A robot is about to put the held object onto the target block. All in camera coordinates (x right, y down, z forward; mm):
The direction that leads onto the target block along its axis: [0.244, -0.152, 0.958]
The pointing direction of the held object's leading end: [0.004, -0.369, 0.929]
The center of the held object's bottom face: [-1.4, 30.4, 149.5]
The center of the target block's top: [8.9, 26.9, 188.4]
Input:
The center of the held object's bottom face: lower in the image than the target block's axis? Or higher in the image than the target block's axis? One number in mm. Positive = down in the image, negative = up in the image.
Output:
-2.7
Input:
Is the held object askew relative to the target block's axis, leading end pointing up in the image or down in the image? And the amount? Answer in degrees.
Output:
up, 13°
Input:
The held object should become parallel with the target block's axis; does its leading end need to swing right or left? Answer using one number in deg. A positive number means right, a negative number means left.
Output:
14
